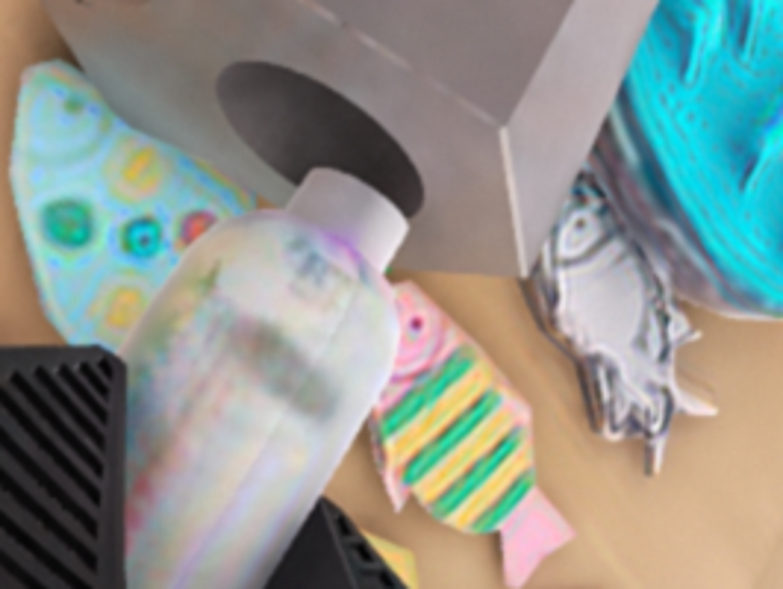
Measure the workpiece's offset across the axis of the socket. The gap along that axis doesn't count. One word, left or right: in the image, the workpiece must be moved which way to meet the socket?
left
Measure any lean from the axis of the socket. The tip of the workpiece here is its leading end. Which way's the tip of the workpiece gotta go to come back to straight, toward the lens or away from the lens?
Away
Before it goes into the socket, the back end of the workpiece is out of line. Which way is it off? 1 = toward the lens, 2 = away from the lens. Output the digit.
2
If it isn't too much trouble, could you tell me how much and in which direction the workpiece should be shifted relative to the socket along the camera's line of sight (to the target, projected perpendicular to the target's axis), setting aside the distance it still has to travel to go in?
4.8 mm toward the camera
